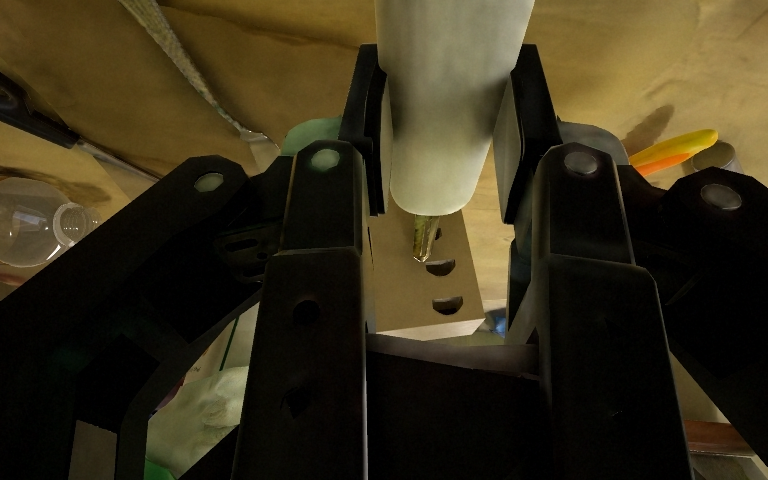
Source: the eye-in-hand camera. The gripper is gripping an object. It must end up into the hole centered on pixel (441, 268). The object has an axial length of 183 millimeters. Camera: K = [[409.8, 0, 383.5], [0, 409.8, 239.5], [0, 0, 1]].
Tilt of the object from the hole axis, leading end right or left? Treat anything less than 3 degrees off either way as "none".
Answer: none
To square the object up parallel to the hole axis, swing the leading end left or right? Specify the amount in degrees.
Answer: 0.1 degrees left
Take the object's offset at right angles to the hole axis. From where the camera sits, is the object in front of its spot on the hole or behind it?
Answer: behind
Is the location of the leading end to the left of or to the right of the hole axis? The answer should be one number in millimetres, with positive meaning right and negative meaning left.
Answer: -10.3
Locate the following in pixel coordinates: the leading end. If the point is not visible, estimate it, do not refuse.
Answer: [422, 261]
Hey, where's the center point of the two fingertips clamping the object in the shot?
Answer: [442, 81]
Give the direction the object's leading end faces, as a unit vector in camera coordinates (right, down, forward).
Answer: [0.04, 0.39, 0.92]
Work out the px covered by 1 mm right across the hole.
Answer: 2.0
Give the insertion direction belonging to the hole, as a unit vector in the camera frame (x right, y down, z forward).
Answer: [0.04, 0.39, 0.92]
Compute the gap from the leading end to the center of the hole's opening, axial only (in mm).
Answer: 1.4
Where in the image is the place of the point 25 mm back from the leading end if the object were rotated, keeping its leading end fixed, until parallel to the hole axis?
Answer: [424, 242]
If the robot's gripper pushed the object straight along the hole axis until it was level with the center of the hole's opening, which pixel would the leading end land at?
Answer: [422, 262]
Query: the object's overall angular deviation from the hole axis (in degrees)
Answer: 0.1
